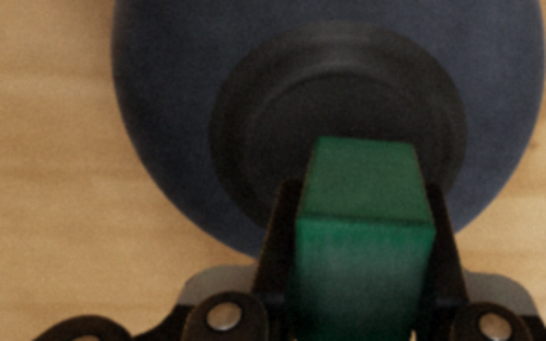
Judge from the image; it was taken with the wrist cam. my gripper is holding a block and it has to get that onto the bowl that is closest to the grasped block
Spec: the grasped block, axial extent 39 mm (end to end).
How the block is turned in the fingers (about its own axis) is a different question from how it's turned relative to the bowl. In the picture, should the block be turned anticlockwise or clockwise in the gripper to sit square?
anticlockwise
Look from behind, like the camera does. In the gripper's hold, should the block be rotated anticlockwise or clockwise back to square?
It should be rotated anticlockwise by 2 degrees.
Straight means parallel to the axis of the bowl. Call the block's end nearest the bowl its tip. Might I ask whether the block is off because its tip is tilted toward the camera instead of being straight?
No
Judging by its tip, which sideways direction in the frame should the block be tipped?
Left
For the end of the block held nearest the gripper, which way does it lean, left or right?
left
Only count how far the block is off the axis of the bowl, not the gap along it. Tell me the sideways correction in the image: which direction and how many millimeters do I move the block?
Left, 4.1 mm
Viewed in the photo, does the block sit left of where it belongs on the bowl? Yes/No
No
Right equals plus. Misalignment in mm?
4.1 mm
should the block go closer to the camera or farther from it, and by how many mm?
closer to the camera, 2.2 mm
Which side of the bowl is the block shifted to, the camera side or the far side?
The far side, 2.2 mm.
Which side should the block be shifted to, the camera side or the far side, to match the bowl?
The camera side, 2.2 mm.
